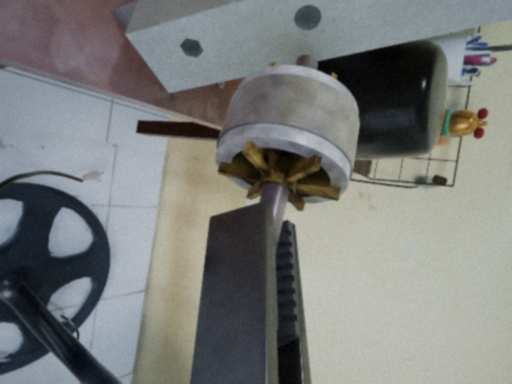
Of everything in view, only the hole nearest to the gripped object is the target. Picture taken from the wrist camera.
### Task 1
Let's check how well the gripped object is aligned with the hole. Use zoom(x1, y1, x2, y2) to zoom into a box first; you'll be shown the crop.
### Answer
zoom(230, 0, 410, 180)
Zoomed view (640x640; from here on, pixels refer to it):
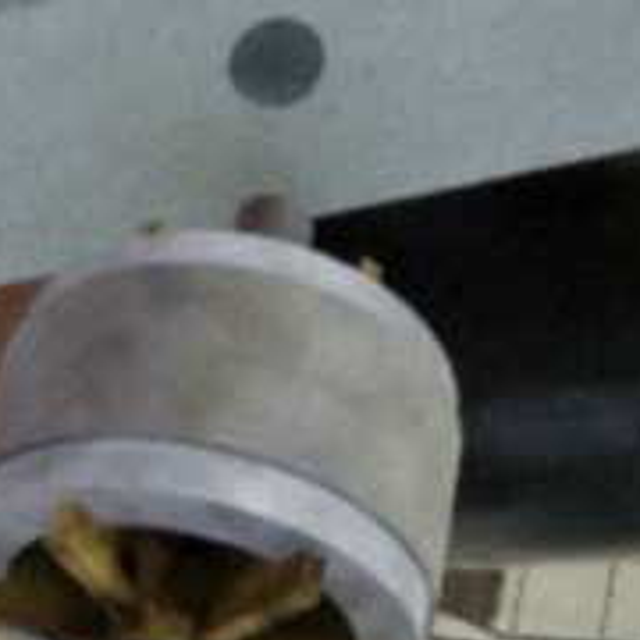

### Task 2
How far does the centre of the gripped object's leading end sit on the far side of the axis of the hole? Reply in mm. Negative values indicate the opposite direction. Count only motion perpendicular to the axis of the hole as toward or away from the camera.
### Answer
2.0

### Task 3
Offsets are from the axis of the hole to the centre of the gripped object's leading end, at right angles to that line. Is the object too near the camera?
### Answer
No

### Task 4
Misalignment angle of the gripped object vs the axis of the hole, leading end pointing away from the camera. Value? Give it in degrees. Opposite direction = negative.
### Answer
-3.7

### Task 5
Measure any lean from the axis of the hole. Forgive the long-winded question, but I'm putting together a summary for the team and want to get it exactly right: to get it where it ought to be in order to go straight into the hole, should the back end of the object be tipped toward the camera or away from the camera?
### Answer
Toward

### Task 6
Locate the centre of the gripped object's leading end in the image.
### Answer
(273, 225)

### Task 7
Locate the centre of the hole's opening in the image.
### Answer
(276, 64)

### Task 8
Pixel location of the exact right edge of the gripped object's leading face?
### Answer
(313, 228)

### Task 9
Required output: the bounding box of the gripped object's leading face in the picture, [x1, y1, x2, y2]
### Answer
[234, 194, 312, 255]

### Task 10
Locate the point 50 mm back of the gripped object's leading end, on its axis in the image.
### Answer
(190, 567)

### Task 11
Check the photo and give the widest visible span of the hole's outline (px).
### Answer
100 px

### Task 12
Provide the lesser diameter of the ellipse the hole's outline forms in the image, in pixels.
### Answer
88 px

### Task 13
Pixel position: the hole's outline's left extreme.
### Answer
(228, 69)

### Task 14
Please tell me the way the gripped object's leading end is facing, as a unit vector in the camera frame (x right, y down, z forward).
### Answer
[0.24, -0.89, 0.38]

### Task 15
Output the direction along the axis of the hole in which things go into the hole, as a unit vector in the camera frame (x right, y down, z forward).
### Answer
[0.07, -0.88, 0.47]

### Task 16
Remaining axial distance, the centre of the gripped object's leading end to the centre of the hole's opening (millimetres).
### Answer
29.2 mm

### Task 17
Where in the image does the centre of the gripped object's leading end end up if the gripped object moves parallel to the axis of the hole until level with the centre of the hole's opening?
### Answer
(271, 78)
